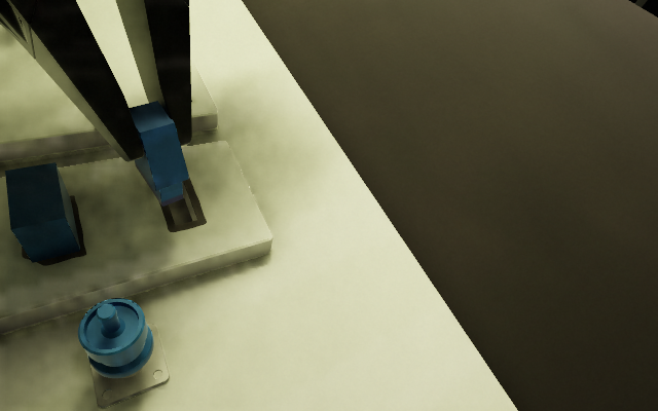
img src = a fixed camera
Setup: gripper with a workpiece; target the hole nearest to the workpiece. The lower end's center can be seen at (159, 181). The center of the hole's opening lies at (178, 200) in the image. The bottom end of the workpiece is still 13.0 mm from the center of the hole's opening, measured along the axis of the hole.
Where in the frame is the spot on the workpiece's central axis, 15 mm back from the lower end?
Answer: (153, 146)
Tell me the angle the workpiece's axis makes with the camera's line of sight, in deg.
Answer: 42
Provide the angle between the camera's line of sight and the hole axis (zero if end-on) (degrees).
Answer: 39
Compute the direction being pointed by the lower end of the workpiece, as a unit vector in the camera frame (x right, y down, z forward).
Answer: [-0.21, 0.62, 0.76]
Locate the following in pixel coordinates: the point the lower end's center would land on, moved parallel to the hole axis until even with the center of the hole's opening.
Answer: (162, 207)
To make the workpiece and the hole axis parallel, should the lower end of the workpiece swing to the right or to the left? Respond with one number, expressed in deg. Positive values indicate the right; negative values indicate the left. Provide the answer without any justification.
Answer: 0
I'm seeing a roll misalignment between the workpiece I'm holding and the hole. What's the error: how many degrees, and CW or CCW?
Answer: 12° CCW
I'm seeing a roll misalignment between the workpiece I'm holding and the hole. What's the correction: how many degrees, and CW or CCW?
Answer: 12° CW
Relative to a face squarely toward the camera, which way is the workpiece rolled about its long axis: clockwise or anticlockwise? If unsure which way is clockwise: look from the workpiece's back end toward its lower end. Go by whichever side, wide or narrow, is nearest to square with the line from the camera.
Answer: Anticlockwise
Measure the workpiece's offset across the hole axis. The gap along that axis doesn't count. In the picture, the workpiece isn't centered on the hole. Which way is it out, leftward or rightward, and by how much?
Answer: Leftward, 5.3 mm
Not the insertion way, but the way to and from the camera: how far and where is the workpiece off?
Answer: 2.4 mm too close to the camera
